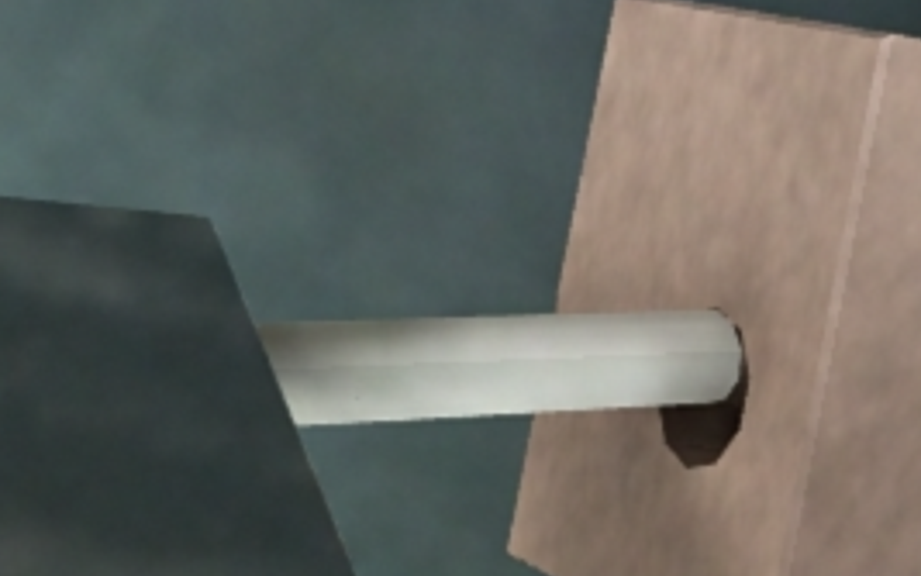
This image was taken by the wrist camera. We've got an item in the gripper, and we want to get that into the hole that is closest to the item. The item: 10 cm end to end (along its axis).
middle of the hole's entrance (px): (702,387)
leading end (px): (711,356)
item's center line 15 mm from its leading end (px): (497,365)
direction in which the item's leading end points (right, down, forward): [0.74, 0.06, 0.67]
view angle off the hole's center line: 56.9°
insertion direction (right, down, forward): [0.81, 0.18, 0.56]
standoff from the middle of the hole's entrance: 1 mm
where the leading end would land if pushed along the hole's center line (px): (721,357)
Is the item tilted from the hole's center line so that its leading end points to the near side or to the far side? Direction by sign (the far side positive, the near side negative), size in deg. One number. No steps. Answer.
6.8
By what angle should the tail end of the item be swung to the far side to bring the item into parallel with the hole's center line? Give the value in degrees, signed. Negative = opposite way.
6.8
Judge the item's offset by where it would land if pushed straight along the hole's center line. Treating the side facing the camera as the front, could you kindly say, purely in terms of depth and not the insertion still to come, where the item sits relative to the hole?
In front of it
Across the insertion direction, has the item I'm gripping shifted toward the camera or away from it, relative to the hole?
It has shifted toward the camera.
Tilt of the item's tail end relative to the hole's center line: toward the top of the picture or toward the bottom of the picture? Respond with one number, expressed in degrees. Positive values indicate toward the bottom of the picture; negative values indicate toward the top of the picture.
7.2
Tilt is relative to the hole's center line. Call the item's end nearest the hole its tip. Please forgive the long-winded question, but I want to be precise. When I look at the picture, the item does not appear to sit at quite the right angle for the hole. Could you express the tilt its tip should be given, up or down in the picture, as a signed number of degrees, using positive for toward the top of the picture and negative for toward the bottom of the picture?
-7.2°
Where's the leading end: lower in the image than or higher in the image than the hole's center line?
higher
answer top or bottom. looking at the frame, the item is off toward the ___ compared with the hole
top
